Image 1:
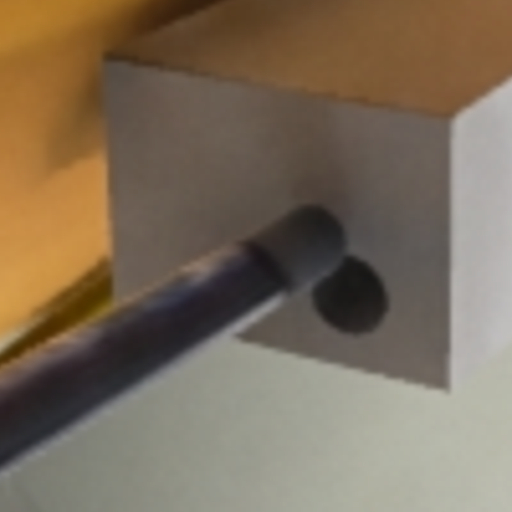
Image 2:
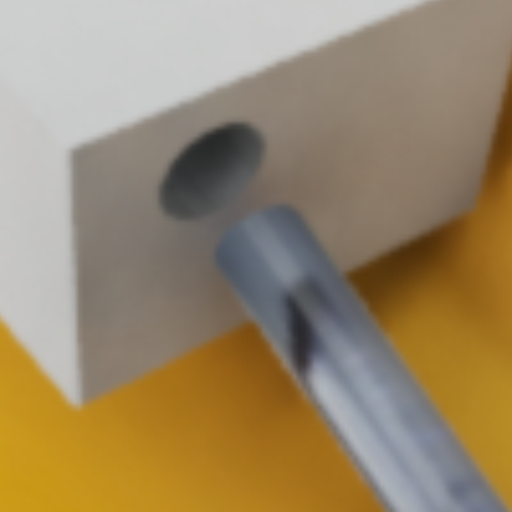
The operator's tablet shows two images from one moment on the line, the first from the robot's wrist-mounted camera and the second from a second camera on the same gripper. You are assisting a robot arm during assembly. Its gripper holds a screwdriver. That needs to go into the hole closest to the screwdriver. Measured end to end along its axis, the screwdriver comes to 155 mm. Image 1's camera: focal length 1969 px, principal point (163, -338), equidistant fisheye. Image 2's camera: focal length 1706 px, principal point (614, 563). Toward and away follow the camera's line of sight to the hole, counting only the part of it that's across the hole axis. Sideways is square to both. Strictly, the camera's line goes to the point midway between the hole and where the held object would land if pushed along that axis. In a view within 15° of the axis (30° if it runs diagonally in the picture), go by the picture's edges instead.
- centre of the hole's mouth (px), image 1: (347, 294)
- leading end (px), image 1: (312, 240)
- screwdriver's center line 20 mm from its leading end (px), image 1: (206, 302)
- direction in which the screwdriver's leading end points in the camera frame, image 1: [0.51, -0.02, 0.86]
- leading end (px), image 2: (257, 238)
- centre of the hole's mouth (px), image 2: (212, 172)
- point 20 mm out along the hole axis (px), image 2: (394, 373)
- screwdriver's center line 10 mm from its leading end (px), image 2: (332, 345)
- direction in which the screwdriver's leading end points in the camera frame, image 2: [-0.57, -0.79, 0.21]
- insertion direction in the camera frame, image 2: [-0.65, -0.72, 0.25]
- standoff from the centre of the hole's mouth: 2.3 mm
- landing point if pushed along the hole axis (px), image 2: (238, 217)
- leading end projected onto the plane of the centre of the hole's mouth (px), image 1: (324, 232)

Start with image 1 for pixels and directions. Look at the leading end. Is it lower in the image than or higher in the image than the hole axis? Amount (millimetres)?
6.2 mm higher

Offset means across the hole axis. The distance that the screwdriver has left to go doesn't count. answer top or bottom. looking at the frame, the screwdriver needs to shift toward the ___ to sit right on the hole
bottom

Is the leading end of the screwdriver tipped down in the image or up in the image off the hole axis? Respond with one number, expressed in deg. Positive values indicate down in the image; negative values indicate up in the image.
+1

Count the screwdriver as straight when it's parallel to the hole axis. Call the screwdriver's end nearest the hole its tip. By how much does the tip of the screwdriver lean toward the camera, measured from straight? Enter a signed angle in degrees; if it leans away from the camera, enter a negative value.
-7°

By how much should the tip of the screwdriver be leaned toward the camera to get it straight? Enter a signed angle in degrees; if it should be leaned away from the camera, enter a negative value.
7°
